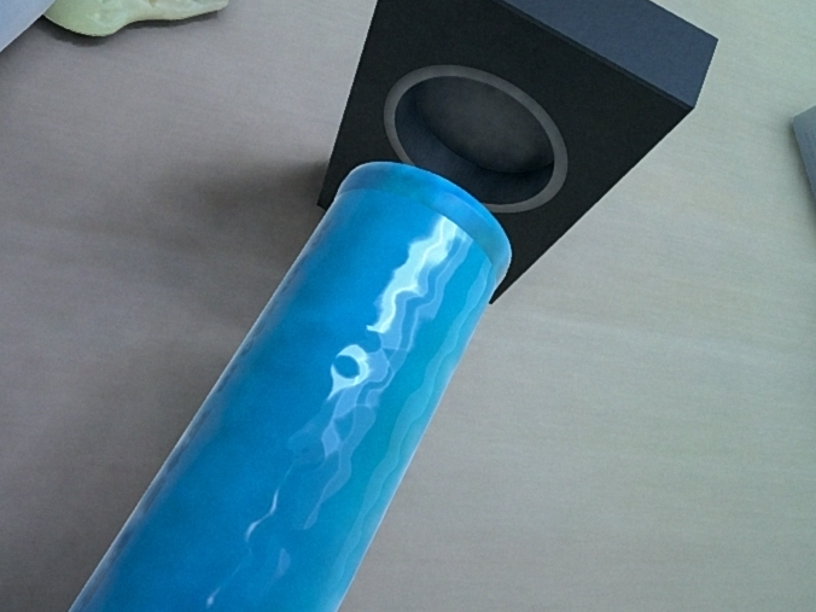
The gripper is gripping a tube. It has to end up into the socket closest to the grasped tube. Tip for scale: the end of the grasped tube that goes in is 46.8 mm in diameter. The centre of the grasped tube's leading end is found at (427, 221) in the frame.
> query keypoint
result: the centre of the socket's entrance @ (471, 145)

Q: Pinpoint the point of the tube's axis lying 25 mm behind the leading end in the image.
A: (382, 301)
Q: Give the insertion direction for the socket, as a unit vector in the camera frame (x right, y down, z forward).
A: [0.45, -0.77, 0.46]
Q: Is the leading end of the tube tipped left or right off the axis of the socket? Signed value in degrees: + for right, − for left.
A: 0
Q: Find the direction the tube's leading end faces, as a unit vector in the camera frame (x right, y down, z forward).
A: [0.46, -0.79, 0.40]
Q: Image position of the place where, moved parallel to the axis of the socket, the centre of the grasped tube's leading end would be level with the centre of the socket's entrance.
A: (478, 129)
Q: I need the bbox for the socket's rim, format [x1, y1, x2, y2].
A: [394, 76, 554, 204]
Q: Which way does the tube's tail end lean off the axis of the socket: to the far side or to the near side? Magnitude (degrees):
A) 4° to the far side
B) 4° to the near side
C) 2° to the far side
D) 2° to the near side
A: A
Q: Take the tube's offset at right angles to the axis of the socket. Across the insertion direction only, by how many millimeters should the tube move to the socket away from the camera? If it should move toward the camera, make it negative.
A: +7.4 mm
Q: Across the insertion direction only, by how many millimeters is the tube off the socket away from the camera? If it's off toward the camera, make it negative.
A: -7.4 mm
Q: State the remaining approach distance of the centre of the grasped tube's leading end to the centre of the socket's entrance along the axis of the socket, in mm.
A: 34.6 mm
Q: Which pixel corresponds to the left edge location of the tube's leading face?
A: (348, 177)
